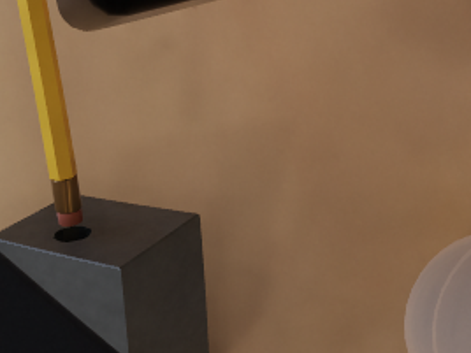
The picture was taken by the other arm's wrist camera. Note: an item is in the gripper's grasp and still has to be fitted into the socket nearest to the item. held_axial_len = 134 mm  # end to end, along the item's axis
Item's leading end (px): [71, 222]
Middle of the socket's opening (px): [72, 233]
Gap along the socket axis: 0.3 cm
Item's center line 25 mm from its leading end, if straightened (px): [60, 138]
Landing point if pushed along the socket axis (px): [72, 231]

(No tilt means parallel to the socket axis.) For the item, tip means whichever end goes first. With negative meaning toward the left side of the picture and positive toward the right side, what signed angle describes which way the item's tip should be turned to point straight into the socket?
-2°

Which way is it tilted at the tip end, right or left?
right

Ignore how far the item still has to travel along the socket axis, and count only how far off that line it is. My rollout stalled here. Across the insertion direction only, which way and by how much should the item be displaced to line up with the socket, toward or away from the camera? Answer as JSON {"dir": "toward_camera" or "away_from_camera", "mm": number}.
{"dir": "toward_camera", "mm": 2}
